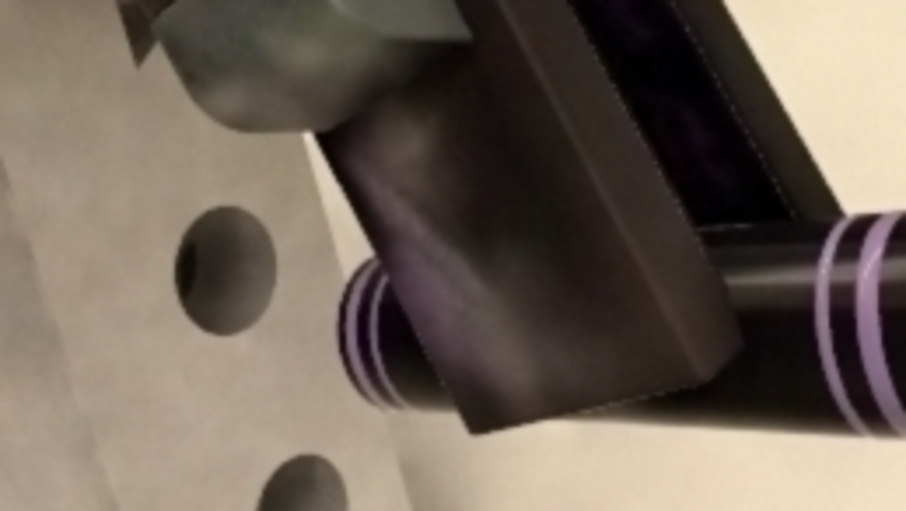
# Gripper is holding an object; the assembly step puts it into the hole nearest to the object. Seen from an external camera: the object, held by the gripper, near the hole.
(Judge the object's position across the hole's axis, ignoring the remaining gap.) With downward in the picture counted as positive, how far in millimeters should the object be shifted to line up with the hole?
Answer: -4.6 mm
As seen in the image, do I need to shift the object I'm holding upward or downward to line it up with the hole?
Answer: upward
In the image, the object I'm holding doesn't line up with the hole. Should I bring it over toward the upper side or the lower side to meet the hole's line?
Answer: upper
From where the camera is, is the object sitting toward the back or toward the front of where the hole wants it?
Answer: front
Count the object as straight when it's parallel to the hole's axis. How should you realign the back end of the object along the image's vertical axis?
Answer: Tilt it down
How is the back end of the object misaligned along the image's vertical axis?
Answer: Tilted up
